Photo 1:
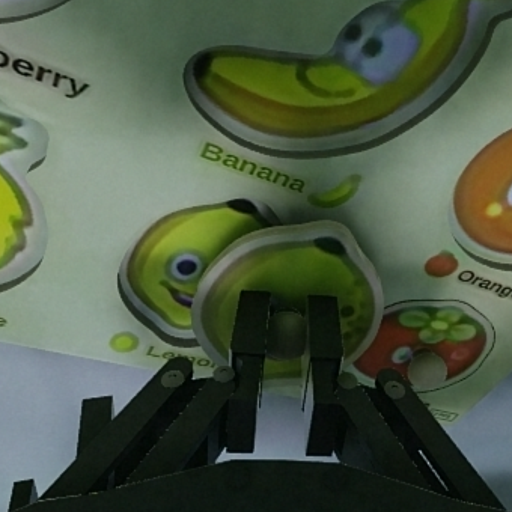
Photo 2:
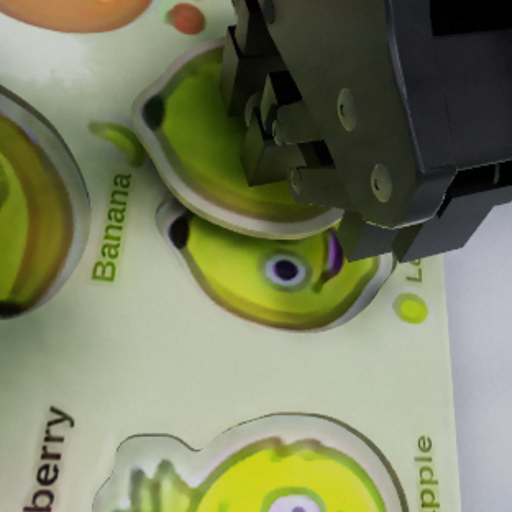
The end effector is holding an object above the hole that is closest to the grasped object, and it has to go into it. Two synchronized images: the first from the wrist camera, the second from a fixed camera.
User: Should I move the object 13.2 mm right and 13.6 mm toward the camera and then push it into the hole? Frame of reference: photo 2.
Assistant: No. Swing the object's tail end 9° away from the camera, pivoting on its leading end. Then make that move, and slide it straight in.
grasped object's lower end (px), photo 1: [288, 307]
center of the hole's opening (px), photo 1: [215, 281]
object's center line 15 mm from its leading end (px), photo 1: [287, 348]
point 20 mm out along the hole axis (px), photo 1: [214, 339]
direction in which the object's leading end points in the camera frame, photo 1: [-0.05, -0.51, 0.86]
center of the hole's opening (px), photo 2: [286, 232]
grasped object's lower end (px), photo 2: [266, 138]
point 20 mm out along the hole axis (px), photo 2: [310, 189]
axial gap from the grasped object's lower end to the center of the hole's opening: 11.2 mm
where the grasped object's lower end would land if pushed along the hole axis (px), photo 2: [256, 165]
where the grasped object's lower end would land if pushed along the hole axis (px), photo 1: [285, 277]
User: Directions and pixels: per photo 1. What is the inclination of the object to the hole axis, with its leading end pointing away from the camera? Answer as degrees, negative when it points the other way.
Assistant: 7
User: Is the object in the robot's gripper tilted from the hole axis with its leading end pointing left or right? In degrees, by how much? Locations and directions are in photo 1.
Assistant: right, 6°
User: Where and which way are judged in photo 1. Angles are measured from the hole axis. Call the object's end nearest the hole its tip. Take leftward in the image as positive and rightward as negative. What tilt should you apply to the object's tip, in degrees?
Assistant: 6°
